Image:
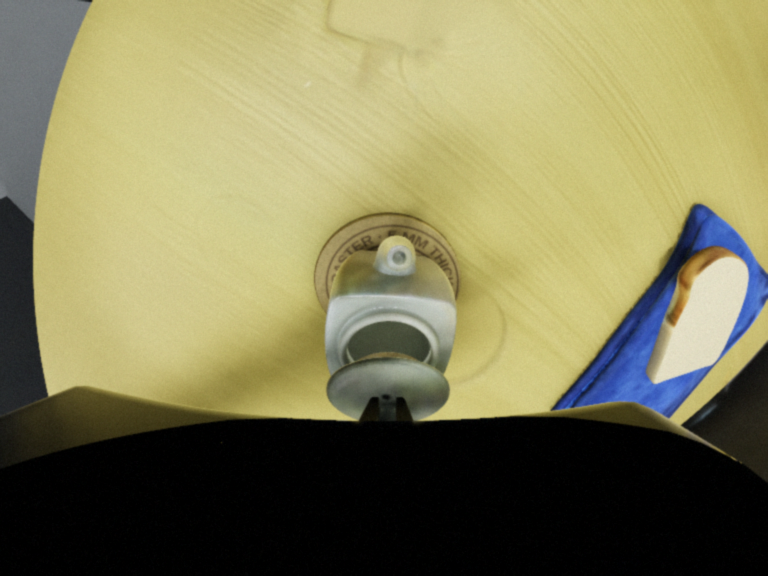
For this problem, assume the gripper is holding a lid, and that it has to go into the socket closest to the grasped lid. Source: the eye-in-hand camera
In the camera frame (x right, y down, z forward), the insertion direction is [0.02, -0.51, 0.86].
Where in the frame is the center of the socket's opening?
x=389, y=356
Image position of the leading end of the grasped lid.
x=388, y=375
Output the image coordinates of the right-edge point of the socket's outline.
x=432, y=356
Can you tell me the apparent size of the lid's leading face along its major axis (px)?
78
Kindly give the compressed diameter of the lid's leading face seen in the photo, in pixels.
44
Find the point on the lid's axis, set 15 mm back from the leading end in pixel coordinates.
x=387, y=402
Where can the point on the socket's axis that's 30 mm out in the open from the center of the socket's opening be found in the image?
x=388, y=406
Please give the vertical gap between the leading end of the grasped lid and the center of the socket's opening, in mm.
6
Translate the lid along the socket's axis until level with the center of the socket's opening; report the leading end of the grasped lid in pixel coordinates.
x=388, y=366
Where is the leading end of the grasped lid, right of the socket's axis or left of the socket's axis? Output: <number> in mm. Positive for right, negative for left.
0
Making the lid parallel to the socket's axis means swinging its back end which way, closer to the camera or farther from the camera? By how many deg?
10° closer
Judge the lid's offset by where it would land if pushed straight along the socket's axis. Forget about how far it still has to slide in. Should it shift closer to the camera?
Yes
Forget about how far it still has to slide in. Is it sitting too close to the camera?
No
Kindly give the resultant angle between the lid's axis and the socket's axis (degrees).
10
